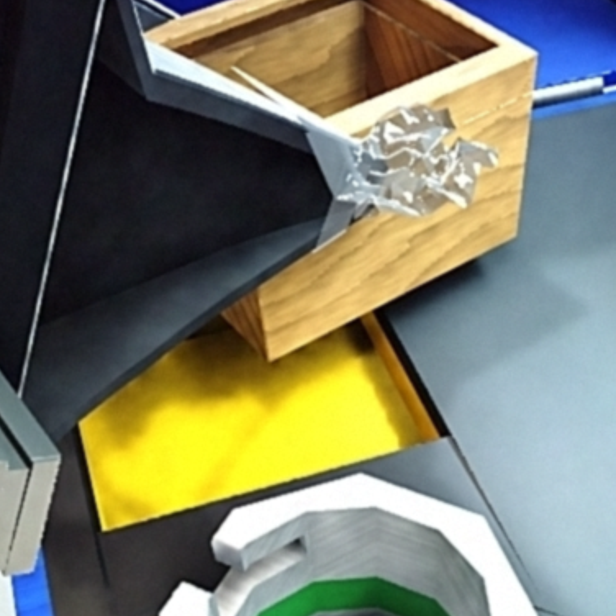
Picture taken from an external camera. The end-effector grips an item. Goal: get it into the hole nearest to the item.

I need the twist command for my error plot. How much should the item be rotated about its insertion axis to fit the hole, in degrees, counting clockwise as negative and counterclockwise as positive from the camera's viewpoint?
-17°
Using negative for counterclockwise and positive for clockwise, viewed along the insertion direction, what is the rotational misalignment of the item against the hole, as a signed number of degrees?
-17°
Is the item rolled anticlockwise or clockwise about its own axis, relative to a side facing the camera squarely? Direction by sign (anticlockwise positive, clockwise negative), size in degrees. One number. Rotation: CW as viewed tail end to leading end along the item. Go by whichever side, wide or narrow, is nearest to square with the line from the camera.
32
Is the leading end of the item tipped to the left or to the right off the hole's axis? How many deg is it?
0 deg
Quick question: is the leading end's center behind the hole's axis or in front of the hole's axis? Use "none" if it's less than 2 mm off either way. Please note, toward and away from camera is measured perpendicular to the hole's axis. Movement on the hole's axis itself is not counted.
Behind
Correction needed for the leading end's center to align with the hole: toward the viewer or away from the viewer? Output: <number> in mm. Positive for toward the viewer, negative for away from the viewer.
28
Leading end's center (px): (323, 232)
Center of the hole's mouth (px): (239, 377)
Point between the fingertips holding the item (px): (283, 130)
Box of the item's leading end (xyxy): [135, 129, 517, 363]
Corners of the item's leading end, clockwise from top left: (135, 228), (367, 129), (517, 236), (268, 363)
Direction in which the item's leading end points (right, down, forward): [0.02, 0.61, 0.79]
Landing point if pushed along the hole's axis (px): (326, 266)
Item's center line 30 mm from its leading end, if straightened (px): (313, 74)
